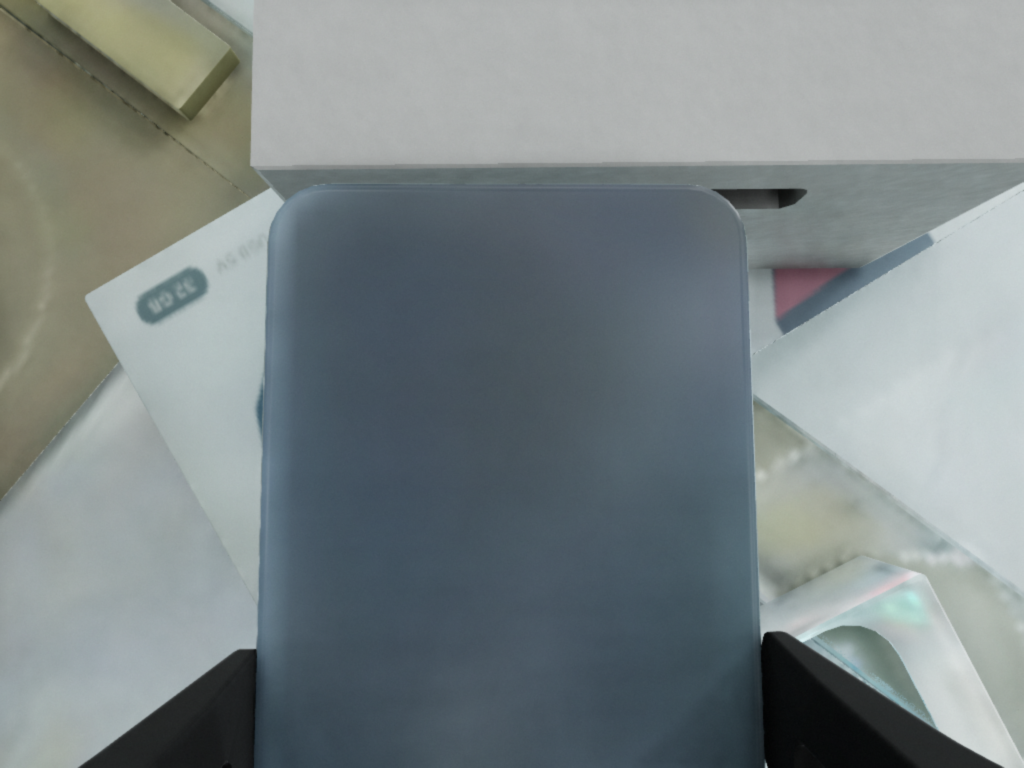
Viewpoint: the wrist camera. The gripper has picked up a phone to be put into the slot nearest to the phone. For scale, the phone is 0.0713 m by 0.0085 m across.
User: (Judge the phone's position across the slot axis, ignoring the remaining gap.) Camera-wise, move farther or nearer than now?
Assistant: Farther

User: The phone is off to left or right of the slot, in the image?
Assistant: Left

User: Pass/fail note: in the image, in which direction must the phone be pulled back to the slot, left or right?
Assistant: Right
